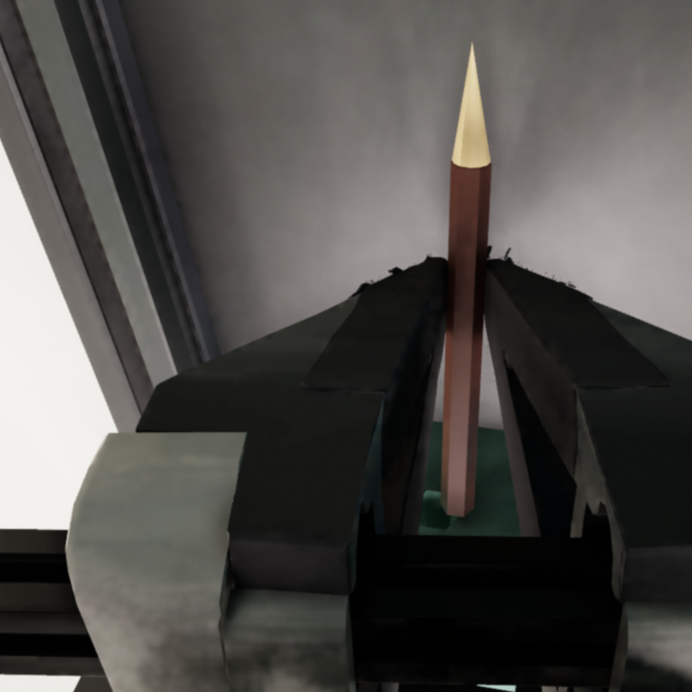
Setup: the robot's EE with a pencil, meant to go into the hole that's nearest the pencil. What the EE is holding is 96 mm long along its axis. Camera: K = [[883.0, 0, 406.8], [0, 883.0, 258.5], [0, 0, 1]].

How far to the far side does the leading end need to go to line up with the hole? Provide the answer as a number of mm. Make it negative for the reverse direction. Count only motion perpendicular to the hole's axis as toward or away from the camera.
0

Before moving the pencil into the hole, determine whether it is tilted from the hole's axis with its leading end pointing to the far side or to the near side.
near side

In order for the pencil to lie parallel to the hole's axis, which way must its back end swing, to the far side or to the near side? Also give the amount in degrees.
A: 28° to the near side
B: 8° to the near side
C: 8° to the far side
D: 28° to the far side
B

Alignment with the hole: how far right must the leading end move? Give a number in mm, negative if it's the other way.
-4

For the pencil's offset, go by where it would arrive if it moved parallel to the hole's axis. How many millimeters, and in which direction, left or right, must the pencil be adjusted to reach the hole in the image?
4 mm, left
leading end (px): (457, 506)
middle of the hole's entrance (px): (436, 509)
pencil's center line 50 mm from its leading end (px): (467, 296)
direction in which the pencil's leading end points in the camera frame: [-0.01, 0.89, 0.45]
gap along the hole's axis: 1 mm
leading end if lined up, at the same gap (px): (436, 505)
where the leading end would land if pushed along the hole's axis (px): (456, 511)
